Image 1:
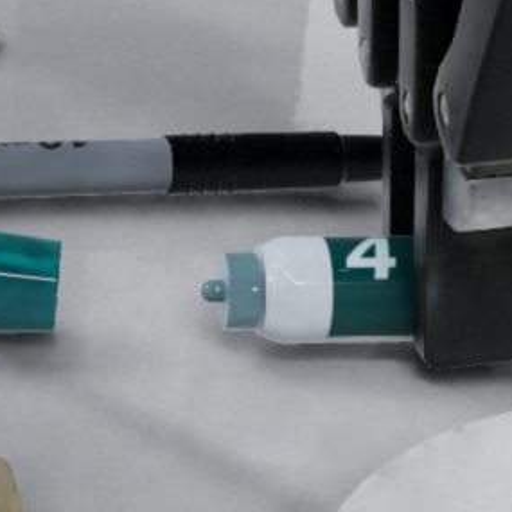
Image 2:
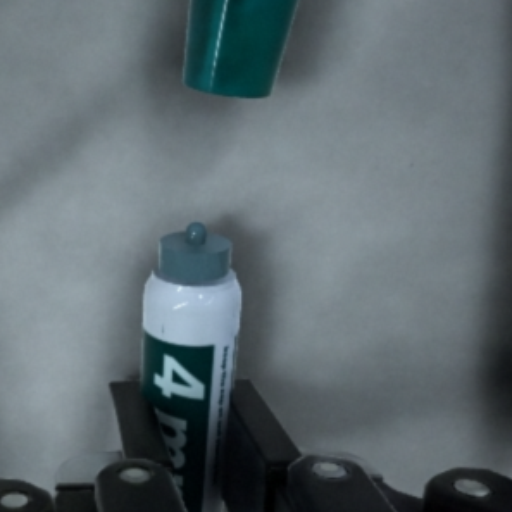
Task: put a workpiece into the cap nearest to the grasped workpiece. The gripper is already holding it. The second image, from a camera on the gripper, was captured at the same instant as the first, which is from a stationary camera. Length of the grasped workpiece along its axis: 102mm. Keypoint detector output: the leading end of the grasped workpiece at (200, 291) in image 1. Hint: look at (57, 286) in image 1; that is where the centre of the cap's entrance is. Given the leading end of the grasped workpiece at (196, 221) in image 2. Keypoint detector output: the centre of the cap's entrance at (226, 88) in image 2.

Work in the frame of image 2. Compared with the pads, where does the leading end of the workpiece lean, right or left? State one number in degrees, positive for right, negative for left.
+0.1
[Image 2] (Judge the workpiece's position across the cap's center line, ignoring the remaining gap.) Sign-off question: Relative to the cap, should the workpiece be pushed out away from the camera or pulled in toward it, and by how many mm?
Out away from the camera, 2 mm
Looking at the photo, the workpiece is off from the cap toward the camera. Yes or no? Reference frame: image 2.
Yes
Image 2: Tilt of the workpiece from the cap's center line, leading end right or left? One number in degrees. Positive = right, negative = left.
-6.5
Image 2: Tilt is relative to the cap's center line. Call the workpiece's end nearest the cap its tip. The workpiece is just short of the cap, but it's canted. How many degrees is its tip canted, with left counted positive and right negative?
+6.5°
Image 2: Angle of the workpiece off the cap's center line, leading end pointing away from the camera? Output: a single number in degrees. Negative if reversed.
+0.7
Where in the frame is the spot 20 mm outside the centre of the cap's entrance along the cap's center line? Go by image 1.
(181, 295)
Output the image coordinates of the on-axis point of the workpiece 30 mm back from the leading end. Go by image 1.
(380, 289)
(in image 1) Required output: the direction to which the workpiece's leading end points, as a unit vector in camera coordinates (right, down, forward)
[-0.98, 0.00, -0.21]
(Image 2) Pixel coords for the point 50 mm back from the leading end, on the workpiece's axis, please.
(181, 464)
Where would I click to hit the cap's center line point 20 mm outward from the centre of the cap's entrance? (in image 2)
(204, 203)
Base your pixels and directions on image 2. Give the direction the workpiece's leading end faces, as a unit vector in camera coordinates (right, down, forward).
[-0.01, -0.92, -0.39]
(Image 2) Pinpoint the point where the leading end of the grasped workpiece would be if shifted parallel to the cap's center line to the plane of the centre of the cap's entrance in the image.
(221, 89)
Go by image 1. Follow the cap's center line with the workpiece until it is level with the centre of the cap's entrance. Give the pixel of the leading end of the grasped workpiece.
(57, 281)
